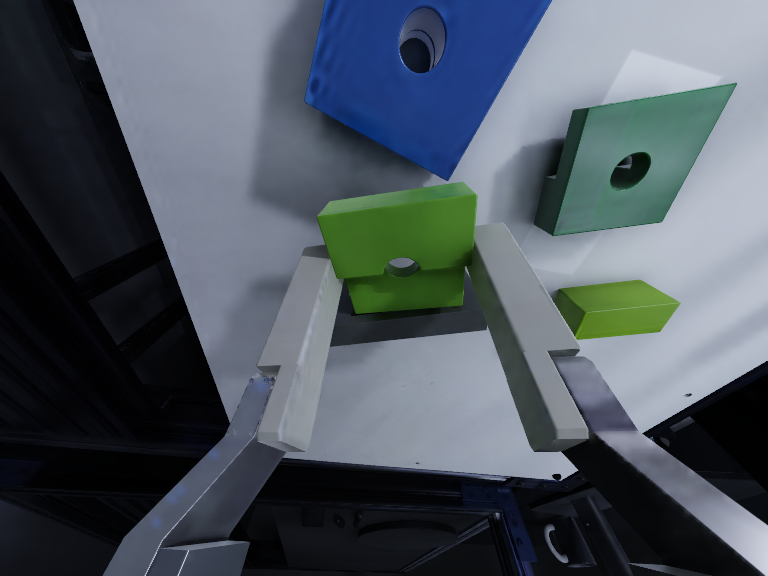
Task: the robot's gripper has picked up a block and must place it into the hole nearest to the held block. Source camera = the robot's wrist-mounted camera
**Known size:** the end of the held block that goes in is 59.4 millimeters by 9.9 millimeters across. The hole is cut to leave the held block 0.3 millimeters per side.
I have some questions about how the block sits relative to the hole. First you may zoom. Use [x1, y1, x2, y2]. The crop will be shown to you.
[250, 170, 460, 380]
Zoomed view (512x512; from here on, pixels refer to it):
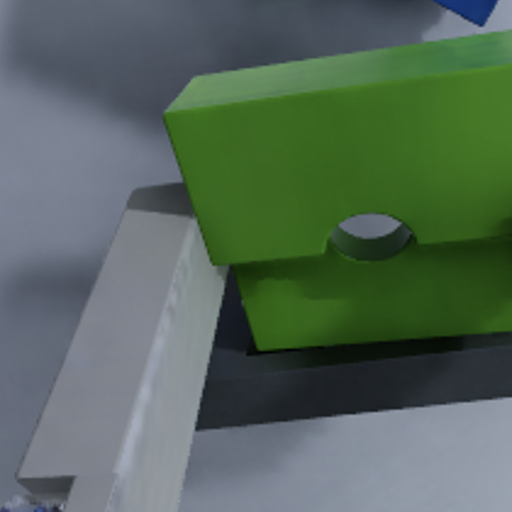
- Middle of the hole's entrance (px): (371, 327)
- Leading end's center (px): (383, 327)
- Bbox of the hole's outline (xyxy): [245, 299, 504, 356]
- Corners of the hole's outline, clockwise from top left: (251, 328), (493, 299), (504, 325), (245, 356)
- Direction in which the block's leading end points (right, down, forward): [0.15, 0.80, 0.58]
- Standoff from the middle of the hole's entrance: 1 mm
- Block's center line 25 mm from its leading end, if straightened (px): (371, 233)
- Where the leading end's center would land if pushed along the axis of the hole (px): (384, 332)
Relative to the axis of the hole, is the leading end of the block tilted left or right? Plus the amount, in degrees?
0°
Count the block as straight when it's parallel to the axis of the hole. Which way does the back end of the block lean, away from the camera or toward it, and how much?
Toward the camera, 2 degrees.
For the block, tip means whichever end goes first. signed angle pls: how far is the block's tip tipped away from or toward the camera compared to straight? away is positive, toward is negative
+2°
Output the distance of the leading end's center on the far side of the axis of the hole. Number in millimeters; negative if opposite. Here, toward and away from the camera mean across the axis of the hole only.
-2
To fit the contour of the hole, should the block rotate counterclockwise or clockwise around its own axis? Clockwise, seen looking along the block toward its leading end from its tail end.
Counterclockwise
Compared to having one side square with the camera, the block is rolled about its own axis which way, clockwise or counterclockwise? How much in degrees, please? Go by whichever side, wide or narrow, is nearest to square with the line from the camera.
3° clockwise
